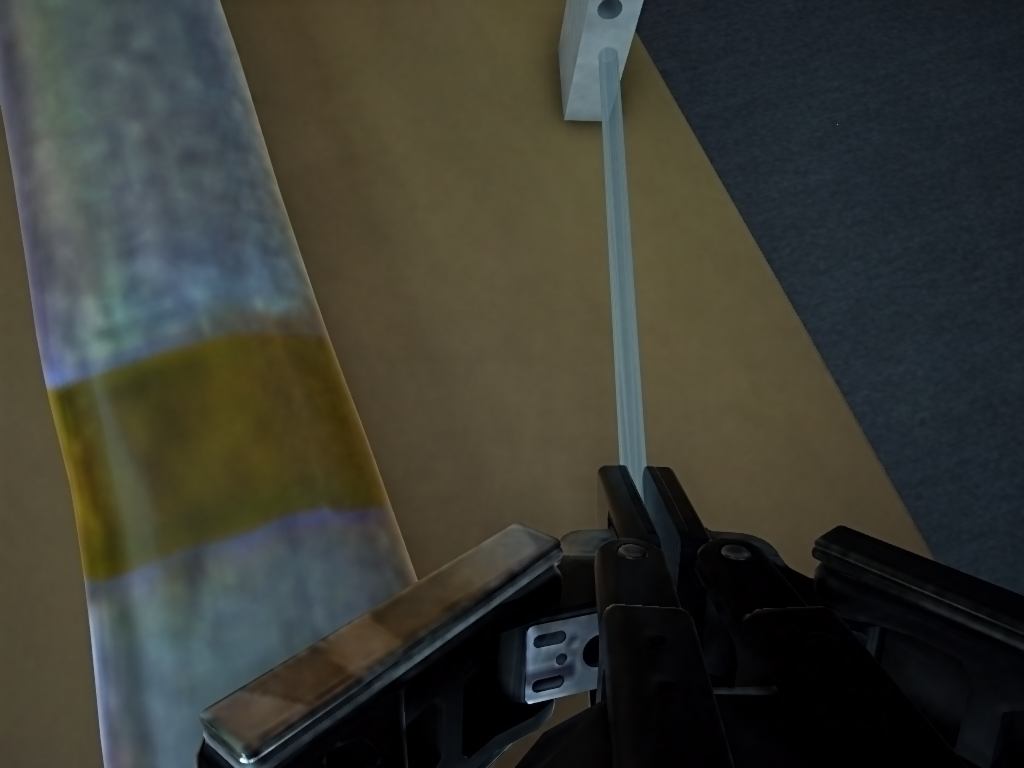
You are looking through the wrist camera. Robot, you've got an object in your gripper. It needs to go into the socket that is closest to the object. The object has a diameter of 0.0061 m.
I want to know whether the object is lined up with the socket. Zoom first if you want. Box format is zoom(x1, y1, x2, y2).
zoom(500, 0, 700, 200)
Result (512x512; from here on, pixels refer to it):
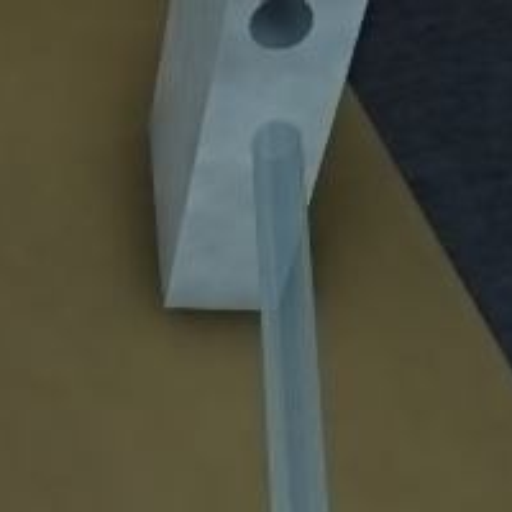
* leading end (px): (277, 140)
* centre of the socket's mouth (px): (281, 23)
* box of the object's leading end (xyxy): [252, 118, 302, 160]
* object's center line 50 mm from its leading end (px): (296, 455)
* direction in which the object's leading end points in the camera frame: [0.01, -0.90, 0.43]
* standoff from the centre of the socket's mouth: 19 mm
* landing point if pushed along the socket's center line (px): (265, 26)

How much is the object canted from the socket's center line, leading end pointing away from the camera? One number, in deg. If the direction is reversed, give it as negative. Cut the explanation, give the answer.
5.2

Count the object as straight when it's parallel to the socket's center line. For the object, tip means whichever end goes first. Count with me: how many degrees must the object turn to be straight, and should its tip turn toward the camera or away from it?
5.2 degrees, toward the camera.

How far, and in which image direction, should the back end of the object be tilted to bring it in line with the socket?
1.7° to the right

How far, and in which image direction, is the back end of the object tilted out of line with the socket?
1.7° to the left
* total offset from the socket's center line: 2 mm
